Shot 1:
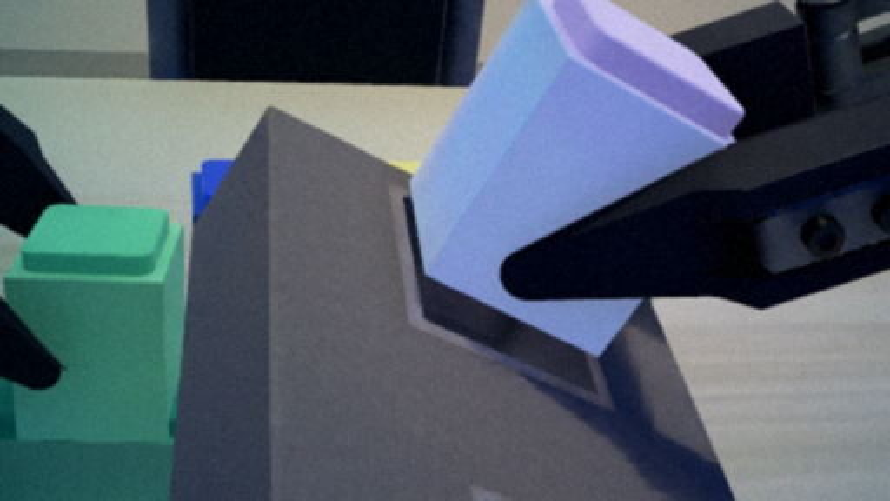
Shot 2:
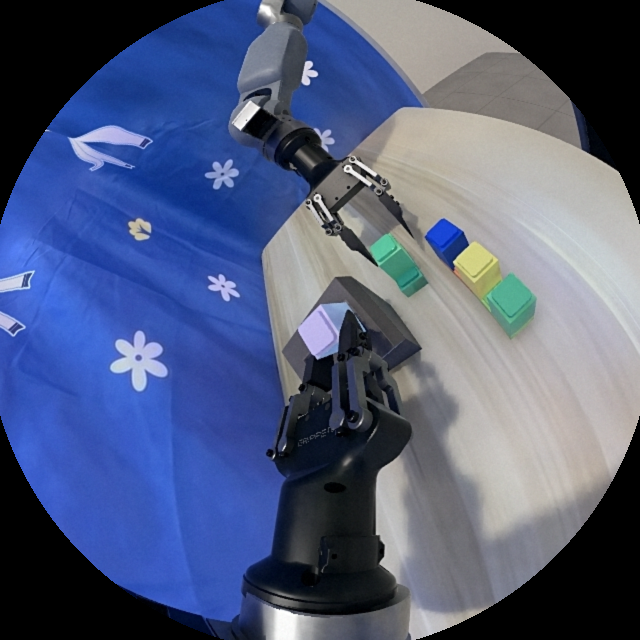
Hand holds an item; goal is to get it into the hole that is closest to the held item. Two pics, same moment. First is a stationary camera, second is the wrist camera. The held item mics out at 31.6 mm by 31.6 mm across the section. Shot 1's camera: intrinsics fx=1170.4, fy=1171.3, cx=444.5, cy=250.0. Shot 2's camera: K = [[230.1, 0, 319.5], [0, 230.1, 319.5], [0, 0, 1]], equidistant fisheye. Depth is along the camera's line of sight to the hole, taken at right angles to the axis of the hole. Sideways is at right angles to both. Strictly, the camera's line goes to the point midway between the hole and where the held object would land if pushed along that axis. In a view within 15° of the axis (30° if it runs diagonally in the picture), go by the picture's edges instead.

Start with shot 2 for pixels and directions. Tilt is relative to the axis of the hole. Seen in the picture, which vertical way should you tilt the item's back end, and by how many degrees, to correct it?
Down, 3.1°

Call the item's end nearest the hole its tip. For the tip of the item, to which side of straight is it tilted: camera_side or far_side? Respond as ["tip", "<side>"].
["tip", "far_side"]

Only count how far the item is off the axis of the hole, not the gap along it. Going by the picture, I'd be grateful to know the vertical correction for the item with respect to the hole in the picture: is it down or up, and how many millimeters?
Down, 2 mm

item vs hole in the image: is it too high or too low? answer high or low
high

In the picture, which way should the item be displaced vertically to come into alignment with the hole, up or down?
Down

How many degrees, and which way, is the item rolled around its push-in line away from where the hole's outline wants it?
5.1° clockwise.
